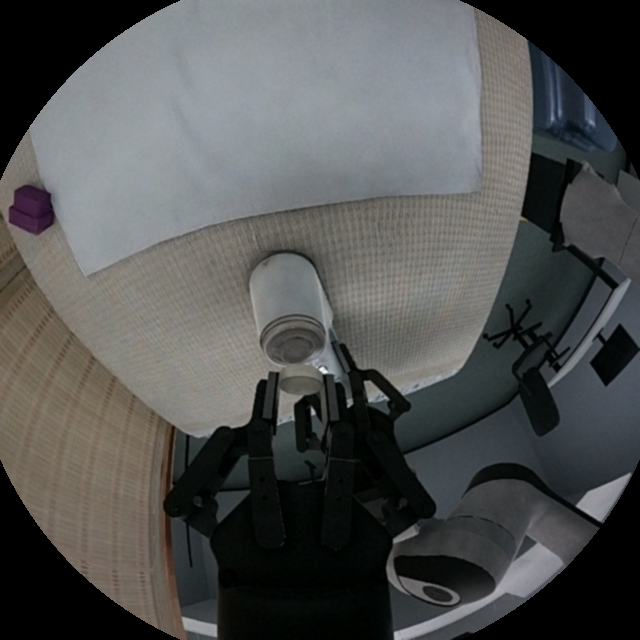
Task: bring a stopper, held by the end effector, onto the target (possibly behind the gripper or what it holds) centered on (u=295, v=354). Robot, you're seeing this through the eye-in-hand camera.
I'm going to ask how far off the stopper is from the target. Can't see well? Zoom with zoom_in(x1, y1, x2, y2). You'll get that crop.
zoom_in(250, 290, 350, 390)
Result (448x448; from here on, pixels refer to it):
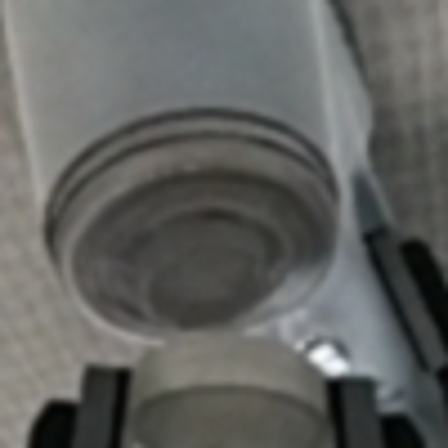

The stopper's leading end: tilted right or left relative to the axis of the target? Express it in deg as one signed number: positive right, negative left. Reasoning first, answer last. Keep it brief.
Leading end at [227, 384]
10 mm back along its center line: [226, 442]
If it were straight, that would be at [237, 439]
The difference has a component of 11.2 px left
At about 6.76 px/mm, that's 11.2 / 6.76 = 1.7 mm
Its tail end leans asin(1.7 / 10) = 10° that way, so its leading end points right
Answer: +10

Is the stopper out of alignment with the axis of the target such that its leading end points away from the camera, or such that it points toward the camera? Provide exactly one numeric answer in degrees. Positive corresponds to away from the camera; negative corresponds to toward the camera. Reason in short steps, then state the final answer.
If it were straight, the stopper would be seen about 56° from end-on
It's seen about 61° from end-on
Its tail end leans 61 - 56 = 5° away from the camera, so its leading end points toward the camera
Answer: -5

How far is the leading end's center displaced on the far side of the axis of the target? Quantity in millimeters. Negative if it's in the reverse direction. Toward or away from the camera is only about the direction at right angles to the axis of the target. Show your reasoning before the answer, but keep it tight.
Leading end at [227, 384], target at [204, 290]
Gap along the axis ≈ 28.5 mm
Pushed straight on, it lands at [203, 247]
Its miss has a component of 42.1 px toward the camera
Scale that way ≈ 3.72 px/mm
Offset = 42.1 / 3.72 = 11.3 mm
Answer: -11.3

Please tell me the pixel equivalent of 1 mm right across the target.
5.6

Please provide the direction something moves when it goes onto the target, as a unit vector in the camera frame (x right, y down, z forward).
[-0.20, -0.67, 0.72]

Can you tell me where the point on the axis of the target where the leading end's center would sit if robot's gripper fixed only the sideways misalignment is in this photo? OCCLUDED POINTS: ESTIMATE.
[227, 424]

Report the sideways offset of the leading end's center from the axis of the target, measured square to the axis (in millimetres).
11.4
